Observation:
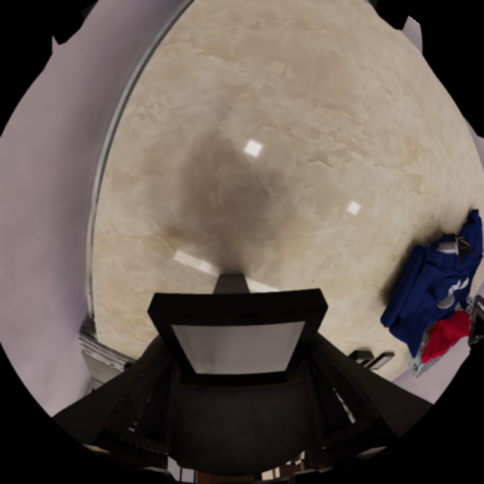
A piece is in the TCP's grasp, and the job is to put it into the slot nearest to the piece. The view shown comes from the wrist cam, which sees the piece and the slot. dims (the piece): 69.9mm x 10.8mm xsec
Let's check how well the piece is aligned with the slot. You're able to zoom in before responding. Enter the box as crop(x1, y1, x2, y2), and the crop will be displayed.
crop(110, 190, 380, 460)
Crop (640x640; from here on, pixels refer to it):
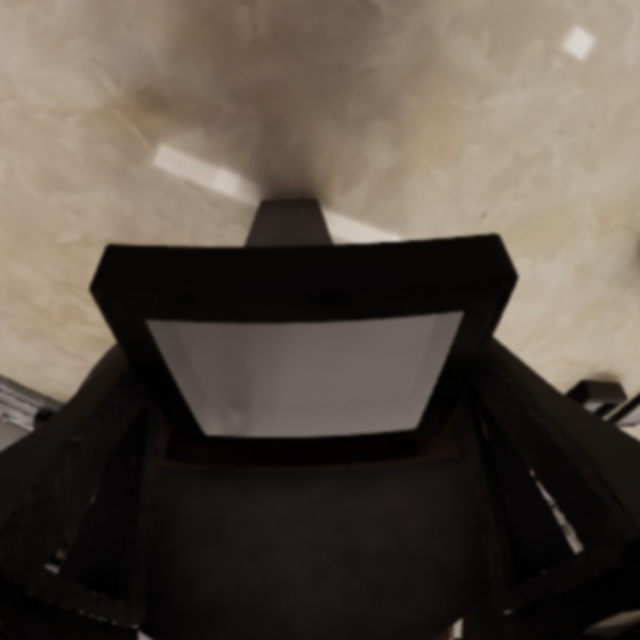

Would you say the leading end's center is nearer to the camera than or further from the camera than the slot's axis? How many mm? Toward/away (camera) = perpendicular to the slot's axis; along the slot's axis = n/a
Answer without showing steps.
1.4 mm further

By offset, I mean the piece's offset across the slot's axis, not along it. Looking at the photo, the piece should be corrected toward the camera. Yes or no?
Yes

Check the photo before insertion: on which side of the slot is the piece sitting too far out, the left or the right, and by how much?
The right, 6.7 mm

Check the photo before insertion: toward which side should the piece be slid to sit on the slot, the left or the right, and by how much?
The left, 6.7 mm

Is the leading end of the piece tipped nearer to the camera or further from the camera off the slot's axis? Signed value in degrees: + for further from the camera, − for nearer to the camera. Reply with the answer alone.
5

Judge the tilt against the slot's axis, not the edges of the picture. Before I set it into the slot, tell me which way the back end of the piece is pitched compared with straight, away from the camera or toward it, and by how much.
Toward the camera by 5°

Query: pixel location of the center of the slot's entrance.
(287, 440)

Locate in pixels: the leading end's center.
(310, 429)

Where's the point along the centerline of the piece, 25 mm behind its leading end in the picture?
(308, 392)

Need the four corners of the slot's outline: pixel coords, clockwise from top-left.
(159, 411), (417, 407), (427, 455), (150, 458)

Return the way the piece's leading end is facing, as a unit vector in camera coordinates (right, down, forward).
[0.01, 0.86, 0.51]

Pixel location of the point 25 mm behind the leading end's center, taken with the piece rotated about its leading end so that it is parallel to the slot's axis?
(307, 384)

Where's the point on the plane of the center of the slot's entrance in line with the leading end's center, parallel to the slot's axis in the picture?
(310, 434)

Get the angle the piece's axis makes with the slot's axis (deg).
5
